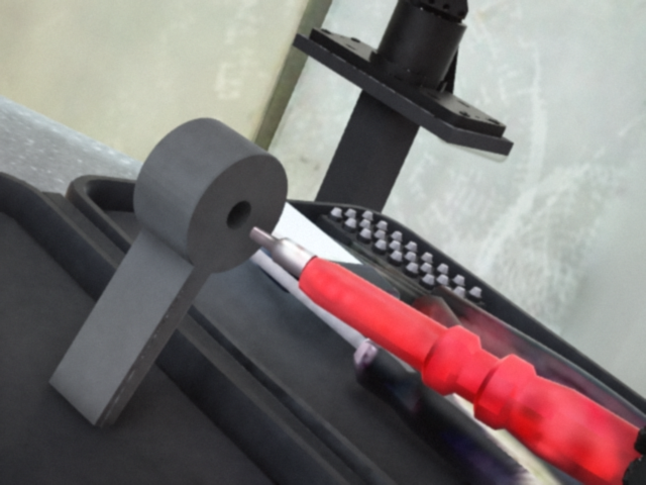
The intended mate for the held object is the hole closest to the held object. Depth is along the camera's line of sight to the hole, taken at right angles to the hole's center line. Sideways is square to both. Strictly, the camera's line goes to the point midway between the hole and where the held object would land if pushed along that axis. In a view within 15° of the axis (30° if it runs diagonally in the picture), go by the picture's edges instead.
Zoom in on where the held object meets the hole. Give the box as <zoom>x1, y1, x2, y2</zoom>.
<zoom>220, 150, 370, 300</zoom>
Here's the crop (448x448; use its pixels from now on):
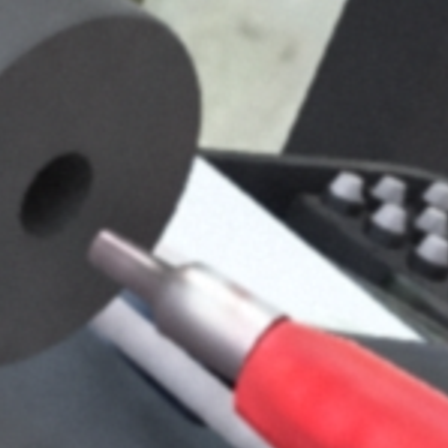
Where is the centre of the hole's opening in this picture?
(56, 195)
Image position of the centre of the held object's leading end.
(99, 246)
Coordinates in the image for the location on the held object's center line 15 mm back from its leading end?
(250, 337)
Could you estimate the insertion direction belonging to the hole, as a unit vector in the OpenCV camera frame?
[-0.70, -0.48, 0.52]
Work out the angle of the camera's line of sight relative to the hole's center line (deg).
54.1
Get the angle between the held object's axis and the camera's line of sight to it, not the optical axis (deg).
65.7
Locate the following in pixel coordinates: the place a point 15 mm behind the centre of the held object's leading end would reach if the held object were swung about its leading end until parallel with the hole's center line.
(229, 339)
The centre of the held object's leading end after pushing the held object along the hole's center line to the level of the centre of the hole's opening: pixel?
(69, 224)
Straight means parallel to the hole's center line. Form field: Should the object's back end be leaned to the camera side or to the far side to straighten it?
The back end should be leaned 10.4° to the camera side.
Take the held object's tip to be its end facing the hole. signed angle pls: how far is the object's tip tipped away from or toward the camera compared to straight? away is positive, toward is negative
-10.4°
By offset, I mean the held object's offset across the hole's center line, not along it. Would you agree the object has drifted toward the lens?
No
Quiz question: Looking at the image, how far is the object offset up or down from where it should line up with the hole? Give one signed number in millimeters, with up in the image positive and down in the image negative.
-1.3 mm
